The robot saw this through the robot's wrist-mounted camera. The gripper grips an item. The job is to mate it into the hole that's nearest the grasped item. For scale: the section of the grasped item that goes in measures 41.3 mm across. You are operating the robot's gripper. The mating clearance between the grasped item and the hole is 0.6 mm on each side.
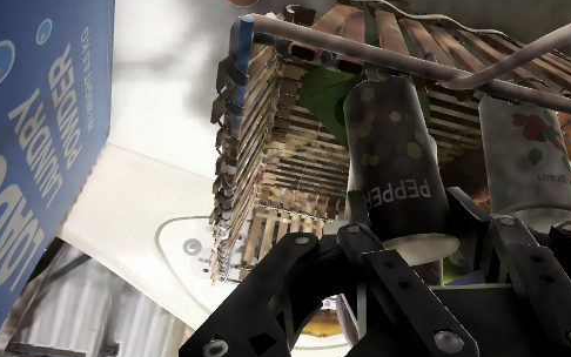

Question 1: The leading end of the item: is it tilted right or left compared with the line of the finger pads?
left
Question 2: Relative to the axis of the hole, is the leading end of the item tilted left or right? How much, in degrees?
left, 12°
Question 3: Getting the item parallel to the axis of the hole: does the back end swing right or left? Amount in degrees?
left, 12°
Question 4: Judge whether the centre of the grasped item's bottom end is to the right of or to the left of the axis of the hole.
right
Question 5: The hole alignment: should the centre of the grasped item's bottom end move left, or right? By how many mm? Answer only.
left, 6.7 mm
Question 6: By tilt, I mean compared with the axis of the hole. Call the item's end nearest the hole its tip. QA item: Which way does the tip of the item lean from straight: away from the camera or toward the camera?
The tip leans 3° toward the camera.
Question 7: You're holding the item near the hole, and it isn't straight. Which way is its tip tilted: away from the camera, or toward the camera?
toward
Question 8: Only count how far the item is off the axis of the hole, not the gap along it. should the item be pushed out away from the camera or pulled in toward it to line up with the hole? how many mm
pushed out away from the camera, 21.7 mm
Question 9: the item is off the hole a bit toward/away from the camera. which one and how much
toward, 21.7 mm
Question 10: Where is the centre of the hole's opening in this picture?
(366, 113)
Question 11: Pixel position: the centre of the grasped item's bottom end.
(378, 99)
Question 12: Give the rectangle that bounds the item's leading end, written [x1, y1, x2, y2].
[343, 73, 414, 122]
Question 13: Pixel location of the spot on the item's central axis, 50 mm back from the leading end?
(395, 175)
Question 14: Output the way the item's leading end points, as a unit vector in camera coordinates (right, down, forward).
[-0.09, -0.86, 0.50]
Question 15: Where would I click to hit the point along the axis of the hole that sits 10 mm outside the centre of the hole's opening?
(365, 125)
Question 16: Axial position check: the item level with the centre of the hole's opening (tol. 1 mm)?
no
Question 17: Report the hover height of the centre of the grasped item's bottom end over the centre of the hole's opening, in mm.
9.1 mm
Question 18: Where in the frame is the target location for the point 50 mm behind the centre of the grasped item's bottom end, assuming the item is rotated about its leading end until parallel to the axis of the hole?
(375, 174)
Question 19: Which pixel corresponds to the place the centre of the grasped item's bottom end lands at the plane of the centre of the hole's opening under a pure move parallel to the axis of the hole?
(379, 88)
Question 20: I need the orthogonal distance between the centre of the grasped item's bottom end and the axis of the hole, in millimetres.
22.7 mm
